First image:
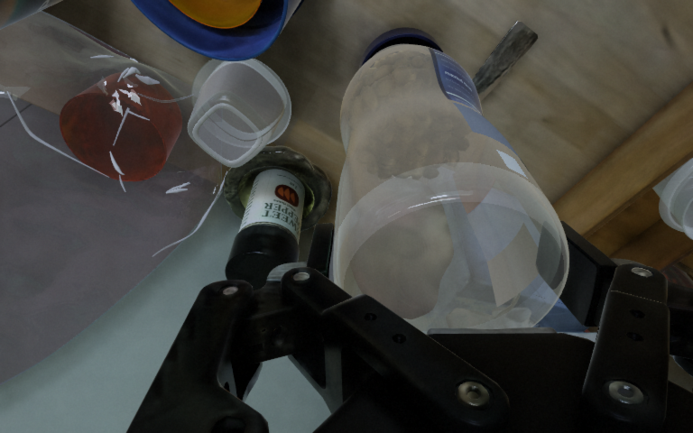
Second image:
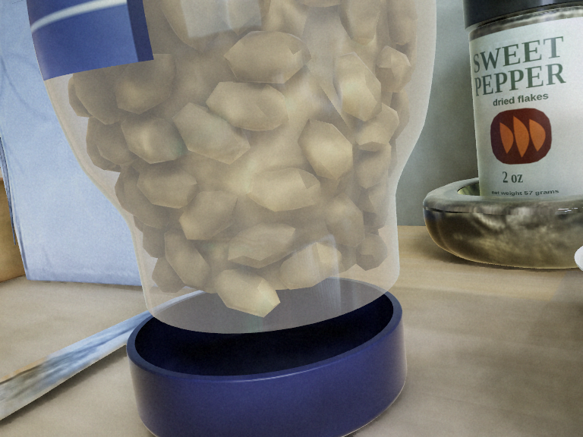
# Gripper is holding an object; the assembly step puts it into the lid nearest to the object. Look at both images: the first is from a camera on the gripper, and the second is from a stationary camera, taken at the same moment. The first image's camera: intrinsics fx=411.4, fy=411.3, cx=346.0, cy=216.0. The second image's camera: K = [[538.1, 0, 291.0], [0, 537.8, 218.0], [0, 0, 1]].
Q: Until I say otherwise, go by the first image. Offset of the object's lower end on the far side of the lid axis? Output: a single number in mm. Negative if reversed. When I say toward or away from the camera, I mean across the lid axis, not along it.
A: 1
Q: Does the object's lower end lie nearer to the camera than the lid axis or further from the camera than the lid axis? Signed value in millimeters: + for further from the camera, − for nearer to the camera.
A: 1
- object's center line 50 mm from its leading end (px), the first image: (407, 117)
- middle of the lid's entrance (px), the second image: (265, 315)
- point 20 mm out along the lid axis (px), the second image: (254, 236)
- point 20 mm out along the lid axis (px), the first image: (406, 92)
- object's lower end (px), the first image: (400, 88)
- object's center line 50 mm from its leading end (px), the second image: (244, 67)
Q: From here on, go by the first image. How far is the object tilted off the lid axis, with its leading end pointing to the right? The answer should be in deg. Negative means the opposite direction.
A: -1
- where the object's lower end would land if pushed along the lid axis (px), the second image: (277, 312)
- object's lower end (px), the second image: (273, 278)
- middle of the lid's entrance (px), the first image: (403, 81)
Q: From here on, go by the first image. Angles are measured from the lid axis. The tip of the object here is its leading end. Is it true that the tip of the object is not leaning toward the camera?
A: Yes
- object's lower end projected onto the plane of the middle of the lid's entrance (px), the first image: (399, 83)
